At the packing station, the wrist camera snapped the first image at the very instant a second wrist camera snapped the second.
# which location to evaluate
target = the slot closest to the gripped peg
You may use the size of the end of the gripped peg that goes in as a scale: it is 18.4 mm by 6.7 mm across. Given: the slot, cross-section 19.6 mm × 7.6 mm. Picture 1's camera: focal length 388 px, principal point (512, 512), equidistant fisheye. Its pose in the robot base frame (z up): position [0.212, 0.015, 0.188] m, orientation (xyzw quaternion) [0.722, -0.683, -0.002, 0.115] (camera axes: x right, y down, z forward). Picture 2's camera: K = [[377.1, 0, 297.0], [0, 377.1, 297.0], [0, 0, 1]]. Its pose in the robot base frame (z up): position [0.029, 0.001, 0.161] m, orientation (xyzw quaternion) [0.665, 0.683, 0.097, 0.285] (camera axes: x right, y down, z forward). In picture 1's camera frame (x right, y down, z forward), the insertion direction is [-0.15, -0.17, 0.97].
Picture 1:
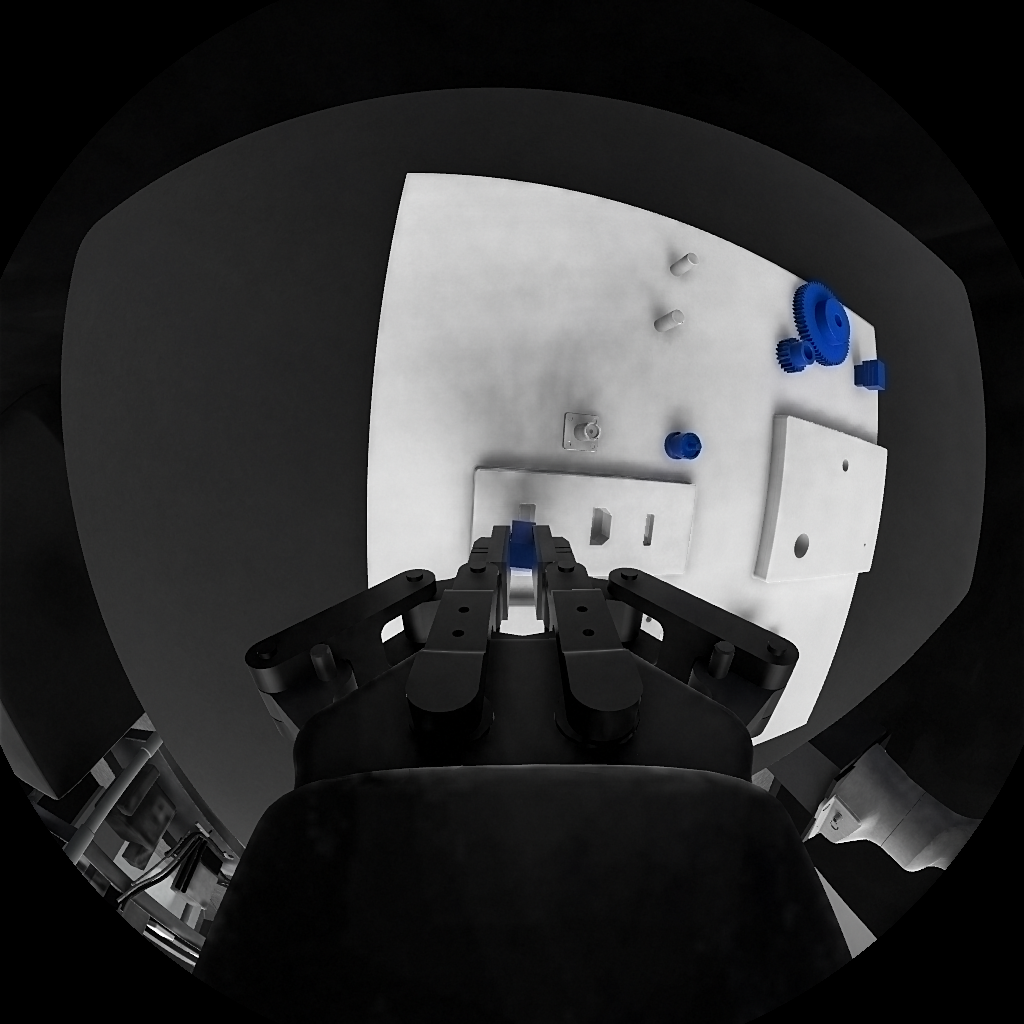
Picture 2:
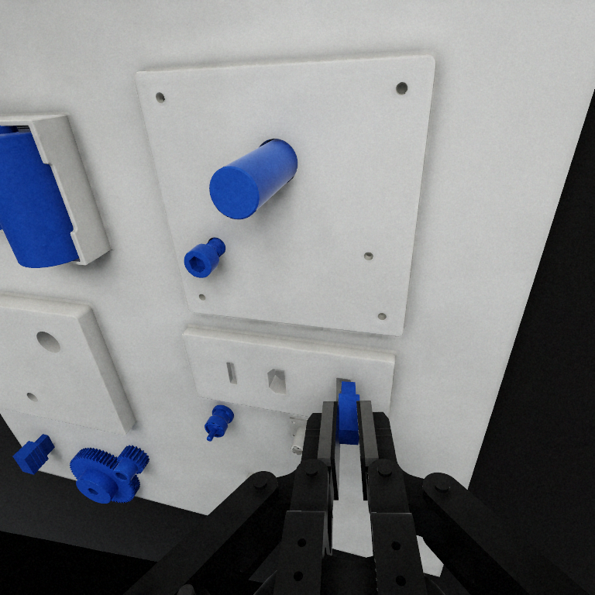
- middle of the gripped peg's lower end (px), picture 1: (521, 540)
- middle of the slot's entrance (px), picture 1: (526, 524)
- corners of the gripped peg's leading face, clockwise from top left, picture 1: (516, 519), (531, 521), (526, 561), (511, 559)
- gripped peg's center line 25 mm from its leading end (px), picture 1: (521, 555)
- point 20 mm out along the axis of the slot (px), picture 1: (535, 534)
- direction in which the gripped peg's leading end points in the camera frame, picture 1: [0.02, -0.16, 0.99]
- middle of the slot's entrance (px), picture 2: (343, 392)
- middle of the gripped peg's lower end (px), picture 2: (347, 395)
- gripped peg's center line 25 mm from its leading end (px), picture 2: (348, 436)
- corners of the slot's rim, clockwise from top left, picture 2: (336, 377), (350, 379), (349, 406), (336, 404)
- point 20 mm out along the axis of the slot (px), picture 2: (336, 421)
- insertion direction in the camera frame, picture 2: [0.26, -0.51, 0.82]
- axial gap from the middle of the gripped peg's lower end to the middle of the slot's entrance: 7 mm
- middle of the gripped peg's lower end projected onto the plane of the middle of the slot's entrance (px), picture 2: (349, 385)
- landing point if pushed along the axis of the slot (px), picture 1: (518, 536)
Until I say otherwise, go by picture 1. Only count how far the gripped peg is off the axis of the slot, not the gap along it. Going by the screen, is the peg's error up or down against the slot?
The error is down on the screen.
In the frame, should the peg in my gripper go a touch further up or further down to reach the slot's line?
up
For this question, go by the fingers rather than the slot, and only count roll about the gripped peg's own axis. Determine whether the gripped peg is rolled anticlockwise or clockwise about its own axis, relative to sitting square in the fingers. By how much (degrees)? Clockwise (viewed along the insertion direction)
clockwise, 7°
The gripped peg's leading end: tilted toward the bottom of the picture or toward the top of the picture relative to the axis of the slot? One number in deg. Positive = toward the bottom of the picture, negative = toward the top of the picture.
+1
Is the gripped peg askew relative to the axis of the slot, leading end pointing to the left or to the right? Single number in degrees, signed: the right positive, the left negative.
+10
